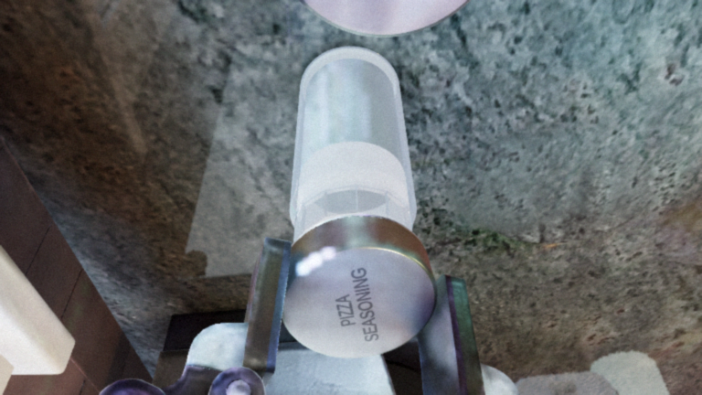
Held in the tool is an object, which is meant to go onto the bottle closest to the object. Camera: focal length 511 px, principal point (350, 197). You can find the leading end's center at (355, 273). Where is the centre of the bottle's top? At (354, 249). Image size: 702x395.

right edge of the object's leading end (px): (428, 267)
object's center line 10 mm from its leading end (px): (358, 297)
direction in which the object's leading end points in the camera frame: [-0.09, -0.55, 0.83]
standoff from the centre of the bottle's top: 10.9 mm
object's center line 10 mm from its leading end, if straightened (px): (355, 302)
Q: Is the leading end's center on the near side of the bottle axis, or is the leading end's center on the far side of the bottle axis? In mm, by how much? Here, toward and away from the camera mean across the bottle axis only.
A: near side, 2.2 mm
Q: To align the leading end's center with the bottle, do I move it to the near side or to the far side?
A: far side
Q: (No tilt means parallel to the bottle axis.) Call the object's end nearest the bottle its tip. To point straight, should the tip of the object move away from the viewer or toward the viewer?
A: toward
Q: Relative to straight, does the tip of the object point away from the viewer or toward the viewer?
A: away
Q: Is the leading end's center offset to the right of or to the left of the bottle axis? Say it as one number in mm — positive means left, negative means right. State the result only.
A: 0.0
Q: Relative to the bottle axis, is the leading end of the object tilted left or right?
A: left
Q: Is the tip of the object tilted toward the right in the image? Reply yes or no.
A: no
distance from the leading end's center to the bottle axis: 2.2 mm
